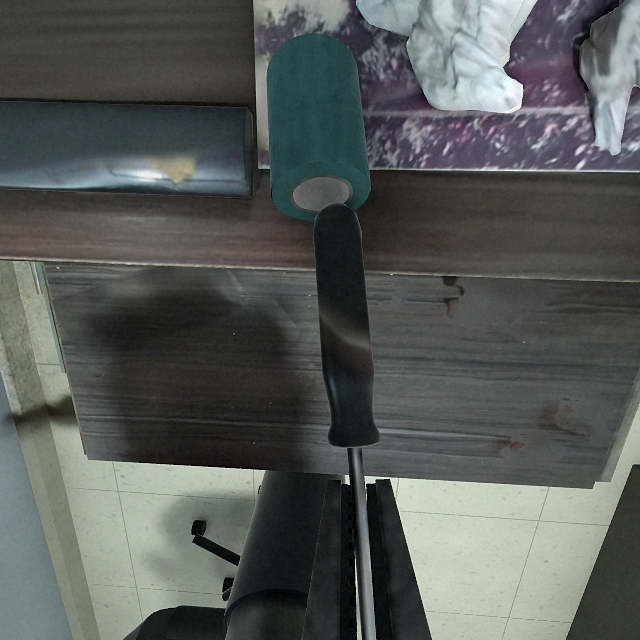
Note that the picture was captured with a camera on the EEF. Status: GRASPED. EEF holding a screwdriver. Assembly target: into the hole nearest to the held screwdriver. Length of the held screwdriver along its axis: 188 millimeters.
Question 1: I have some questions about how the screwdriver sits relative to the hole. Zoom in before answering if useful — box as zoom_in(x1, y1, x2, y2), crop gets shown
zoom_in(200, 170, 470, 440)
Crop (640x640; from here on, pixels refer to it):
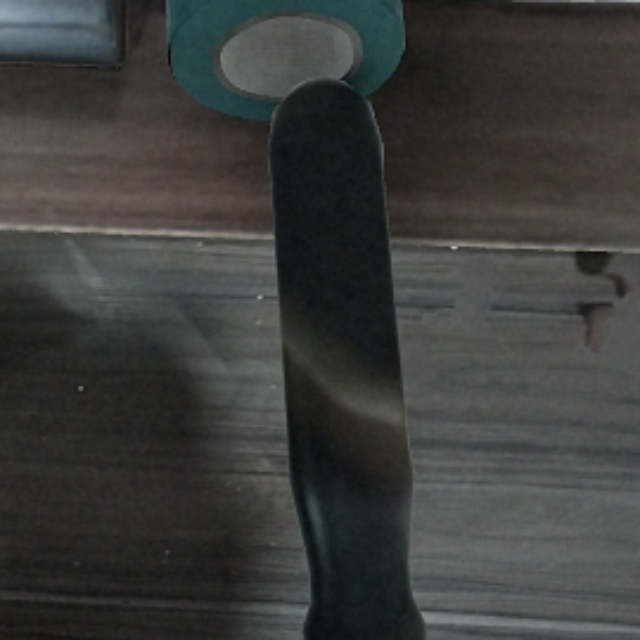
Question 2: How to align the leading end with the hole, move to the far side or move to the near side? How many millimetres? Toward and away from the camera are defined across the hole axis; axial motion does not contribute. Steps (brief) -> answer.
Leading end at [319, 87], hole at [287, 60]
Gap along the axis ≈ 0.1 mm
Pushed straight in, it lands at [319, 86]
Its miss has a component of 29.4 px to the far side
Scale that way ≈ 3.57 px/mm
Offset = 29.4 / 3.57 = 8.2 mm
Answer: 8.2 mm to the near side
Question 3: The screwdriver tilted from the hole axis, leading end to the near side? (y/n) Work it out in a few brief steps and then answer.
If it were straight, the screwdriver would be seen about 58° from end-on
It's seen about 60° from end-on
Its rear end leans 60 - 58 = 2° to the far side, so its leading end points to the near side
Answer: Yes
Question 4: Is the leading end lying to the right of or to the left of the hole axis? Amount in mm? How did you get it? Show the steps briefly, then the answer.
Leading end at [319, 87], hole at [287, 60]
Gap along the axis ≈ 0.1 mm
Pushed straight in, it lands at [319, 86]
Its miss has a component of 30.1 px right
Scale that way ≈ 6.27 px/mm
Offset = 30.1 / 6.27 = 4.8 mm
Answer: 4.8 mm right
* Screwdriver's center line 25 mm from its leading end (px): [331, 231]
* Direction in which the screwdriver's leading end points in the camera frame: [-0.07, -0.98, 0.19]
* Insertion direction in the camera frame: [-0.07, -0.97, 0.23]
